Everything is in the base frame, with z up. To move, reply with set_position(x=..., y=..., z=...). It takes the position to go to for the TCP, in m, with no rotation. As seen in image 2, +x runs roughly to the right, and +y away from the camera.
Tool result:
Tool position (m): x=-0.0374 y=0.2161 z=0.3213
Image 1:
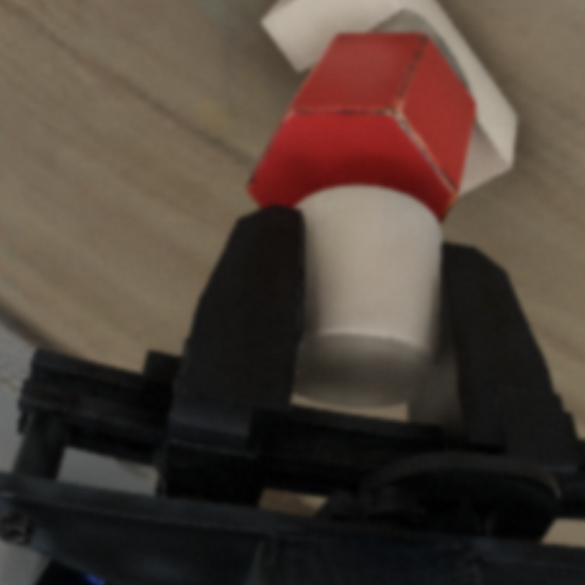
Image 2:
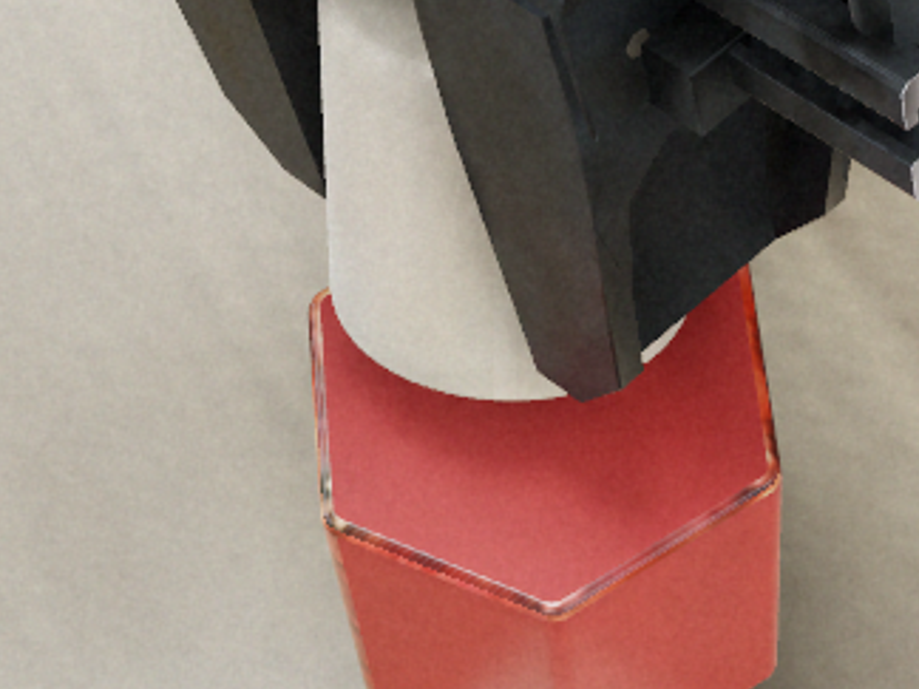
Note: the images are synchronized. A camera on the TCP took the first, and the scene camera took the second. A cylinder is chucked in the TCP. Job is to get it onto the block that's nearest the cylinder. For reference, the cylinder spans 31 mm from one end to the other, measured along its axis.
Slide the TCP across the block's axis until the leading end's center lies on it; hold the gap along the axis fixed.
set_position(x=-0.0358, y=0.2107, z=0.3213)
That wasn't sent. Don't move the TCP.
set_position(x=-0.0374, y=0.2161, z=0.3213)
